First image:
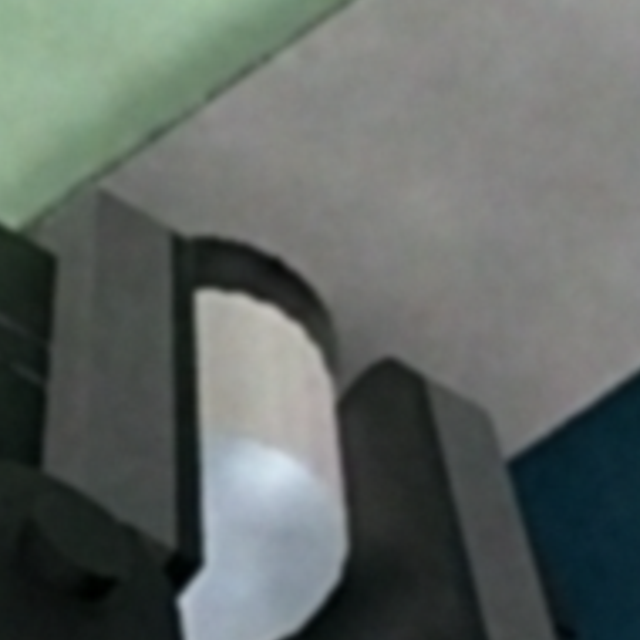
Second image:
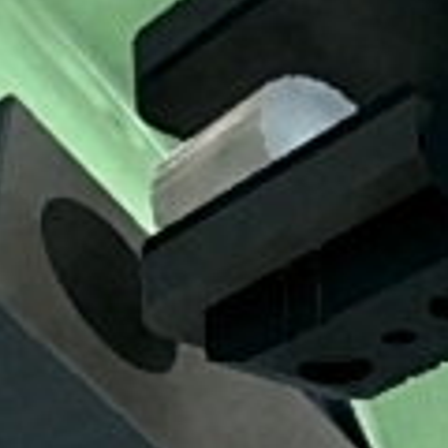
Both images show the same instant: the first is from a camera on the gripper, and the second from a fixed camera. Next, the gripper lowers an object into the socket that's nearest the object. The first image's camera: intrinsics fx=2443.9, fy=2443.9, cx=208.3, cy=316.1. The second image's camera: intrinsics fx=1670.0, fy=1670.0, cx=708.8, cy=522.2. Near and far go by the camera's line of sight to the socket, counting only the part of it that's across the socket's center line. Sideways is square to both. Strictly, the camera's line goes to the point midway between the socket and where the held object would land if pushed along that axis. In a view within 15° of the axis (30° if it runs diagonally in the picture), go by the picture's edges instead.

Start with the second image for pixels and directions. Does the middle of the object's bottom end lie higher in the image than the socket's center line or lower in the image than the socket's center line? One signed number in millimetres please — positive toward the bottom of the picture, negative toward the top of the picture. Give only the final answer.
0.3
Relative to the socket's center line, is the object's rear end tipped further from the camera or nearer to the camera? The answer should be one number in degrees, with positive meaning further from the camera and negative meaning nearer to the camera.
-23
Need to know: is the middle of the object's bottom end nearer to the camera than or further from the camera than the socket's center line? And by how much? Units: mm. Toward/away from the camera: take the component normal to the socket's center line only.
Further, 0.5 mm
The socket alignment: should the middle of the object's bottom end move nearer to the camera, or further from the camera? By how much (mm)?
Nearer, 0.5 mm
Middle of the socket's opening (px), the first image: (201, 381)
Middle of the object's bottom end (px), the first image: (203, 399)
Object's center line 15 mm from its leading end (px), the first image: (206, 537)
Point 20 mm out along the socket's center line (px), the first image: (199, 428)
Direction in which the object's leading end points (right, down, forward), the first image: [-0.01, -0.49, 0.87]
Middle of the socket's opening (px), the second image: (112, 285)
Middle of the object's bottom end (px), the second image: (219, 226)
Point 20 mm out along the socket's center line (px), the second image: (282, 185)
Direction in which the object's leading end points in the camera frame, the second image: [-0.78, 0.31, 0.54]
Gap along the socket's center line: 12.3 mm
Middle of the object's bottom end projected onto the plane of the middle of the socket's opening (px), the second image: (115, 287)
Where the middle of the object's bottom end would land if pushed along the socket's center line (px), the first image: (204, 372)
